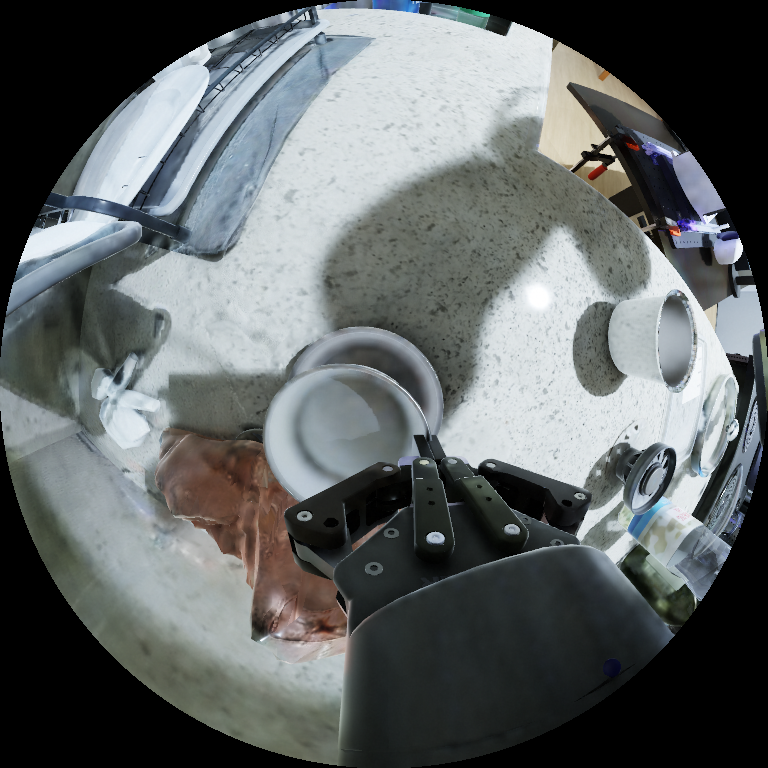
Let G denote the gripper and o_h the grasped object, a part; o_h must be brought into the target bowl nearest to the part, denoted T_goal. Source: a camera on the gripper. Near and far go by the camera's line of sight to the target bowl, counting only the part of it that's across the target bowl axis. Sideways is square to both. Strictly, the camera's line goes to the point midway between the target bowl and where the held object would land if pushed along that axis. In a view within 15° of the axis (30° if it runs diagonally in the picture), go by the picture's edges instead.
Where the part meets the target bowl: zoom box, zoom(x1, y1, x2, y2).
zoom(210, 230, 510, 530)
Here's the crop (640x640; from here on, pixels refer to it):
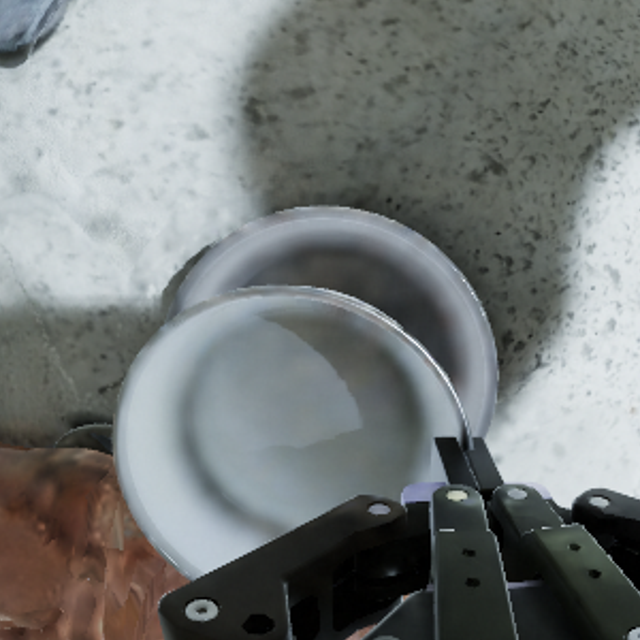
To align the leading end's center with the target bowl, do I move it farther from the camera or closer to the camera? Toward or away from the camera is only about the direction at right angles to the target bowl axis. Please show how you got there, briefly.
Leading end at (304, 423), target bowl at (322, 385)
Gap along the axis ≈ 12.9 mm
Pushed straight in, it lands at (308, 412)
Its miss has a component of 30.4 px farther from the camera
Scale that way ≈ 2.48 px/mm
Offset = 30.4 / 2.48 = 12.3 mm
Answer: closer
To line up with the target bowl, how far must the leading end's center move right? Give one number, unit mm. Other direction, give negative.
+1.1
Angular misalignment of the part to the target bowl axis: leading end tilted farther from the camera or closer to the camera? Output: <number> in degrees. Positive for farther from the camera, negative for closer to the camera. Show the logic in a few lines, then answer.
If it were straight, the part would be seen about 21° from end-on
It's seen about 23° from end-on
Its tail end leans 23 - 21 = 2° farther from the camera, so its leading end points closer to the camera
Answer: -2
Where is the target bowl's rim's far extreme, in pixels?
(270, 519)
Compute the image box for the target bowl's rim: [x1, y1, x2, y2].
[164, 215, 488, 530]
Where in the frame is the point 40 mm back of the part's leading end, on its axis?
(285, 472)
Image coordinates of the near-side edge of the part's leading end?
(349, 308)
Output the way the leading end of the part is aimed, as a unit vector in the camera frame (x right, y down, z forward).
[0.03, -0.20, 0.98]
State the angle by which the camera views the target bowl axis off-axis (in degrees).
17 deg
